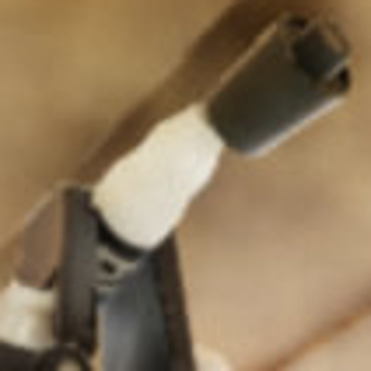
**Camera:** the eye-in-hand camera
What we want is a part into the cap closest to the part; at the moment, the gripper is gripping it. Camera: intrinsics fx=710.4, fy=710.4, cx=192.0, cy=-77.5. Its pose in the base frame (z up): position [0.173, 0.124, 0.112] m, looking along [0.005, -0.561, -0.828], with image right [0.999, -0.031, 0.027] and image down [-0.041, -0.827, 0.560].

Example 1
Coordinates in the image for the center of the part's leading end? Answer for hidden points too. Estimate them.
[212, 118]
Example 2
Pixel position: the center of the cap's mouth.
[235, 121]
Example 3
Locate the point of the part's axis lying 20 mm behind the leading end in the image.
[154, 183]
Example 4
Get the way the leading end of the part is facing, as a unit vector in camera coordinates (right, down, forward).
[0.59, -0.75, -0.29]
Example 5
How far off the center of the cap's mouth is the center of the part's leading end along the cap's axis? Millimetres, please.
2.7 mm
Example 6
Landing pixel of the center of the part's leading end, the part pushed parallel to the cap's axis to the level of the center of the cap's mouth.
[221, 110]
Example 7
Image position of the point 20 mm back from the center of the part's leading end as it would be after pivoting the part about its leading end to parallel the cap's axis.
[152, 170]
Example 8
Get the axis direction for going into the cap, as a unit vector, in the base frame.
[0.64, 0.77, 0.00]
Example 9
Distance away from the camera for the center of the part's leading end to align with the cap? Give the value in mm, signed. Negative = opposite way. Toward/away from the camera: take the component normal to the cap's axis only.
1.7
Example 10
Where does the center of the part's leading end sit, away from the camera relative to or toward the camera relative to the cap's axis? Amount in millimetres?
Toward, 1.7 mm
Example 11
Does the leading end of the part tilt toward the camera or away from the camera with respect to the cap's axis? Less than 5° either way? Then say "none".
Away
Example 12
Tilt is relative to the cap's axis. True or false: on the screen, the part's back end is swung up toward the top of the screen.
False
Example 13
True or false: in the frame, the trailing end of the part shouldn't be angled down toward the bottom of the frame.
True
